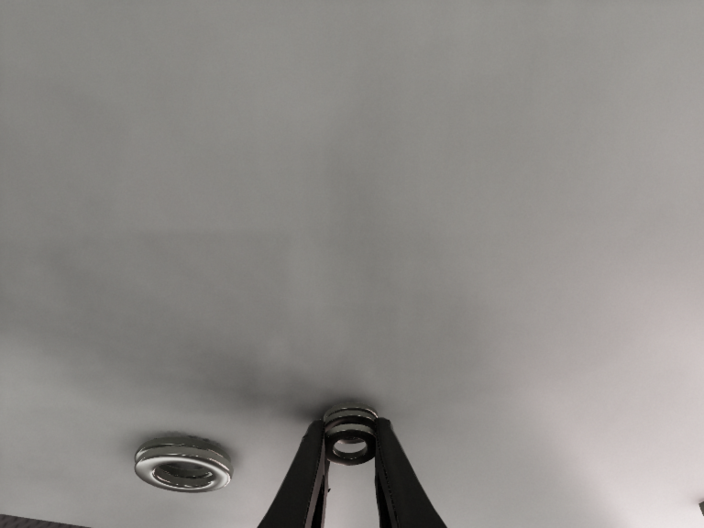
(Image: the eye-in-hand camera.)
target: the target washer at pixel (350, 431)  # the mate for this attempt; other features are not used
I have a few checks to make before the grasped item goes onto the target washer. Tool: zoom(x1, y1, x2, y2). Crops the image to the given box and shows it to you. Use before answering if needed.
zoom(290, 380, 410, 500)
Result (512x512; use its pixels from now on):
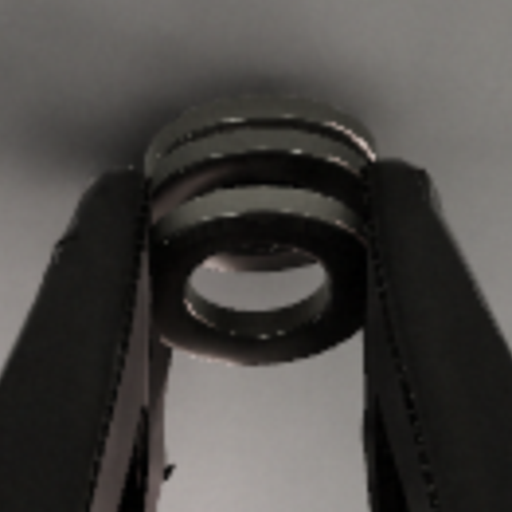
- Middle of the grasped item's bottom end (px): [257, 267]
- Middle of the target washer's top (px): [260, 218]
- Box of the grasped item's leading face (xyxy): [130, 184, 383, 342]
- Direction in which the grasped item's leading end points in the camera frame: [-0.03, -0.42, 0.90]
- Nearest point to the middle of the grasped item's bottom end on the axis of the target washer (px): [261, 278]
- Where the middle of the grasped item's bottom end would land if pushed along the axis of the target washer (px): [256, 206]

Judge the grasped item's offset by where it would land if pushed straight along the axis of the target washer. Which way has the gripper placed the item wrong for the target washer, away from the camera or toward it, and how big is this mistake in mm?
Toward the camera, 1.9 mm.

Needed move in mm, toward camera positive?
-1.9 mm

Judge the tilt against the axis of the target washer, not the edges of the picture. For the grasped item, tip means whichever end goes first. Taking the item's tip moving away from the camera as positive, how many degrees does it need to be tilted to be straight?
-7°

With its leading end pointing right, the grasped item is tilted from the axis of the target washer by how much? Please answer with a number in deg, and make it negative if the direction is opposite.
0
